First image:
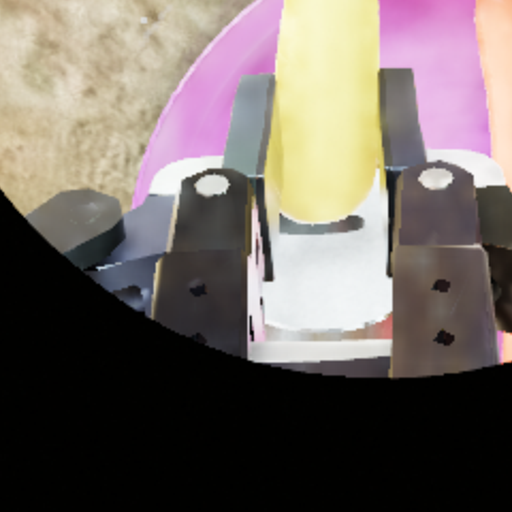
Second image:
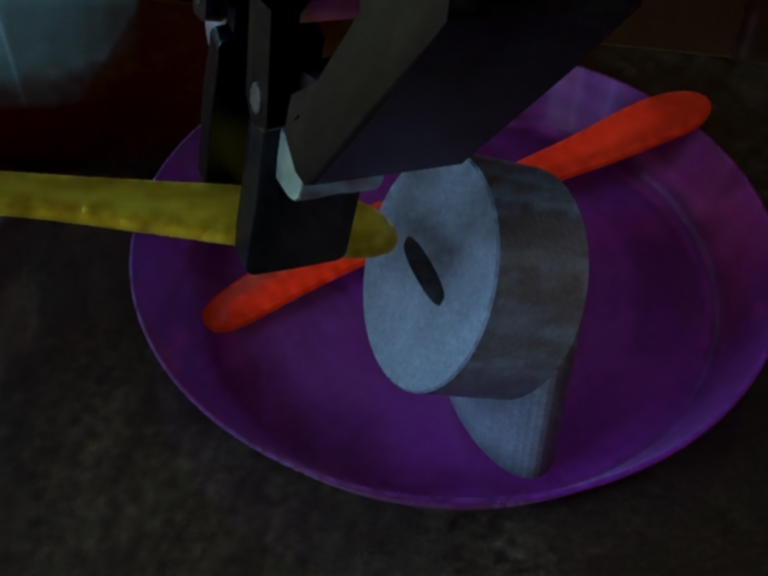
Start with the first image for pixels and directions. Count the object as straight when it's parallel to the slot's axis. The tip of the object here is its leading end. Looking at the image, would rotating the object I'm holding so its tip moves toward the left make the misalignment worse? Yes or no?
No
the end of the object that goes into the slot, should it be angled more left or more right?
left
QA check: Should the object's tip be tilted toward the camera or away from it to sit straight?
The tip should be tilted 2° away from the camera.
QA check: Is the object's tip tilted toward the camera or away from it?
The tip is tilted 2° toward the camera.
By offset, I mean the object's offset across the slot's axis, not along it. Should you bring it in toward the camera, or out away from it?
Out away from it
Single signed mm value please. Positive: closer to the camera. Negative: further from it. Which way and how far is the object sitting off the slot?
9.9
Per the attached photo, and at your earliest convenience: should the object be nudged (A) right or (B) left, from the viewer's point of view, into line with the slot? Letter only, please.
B
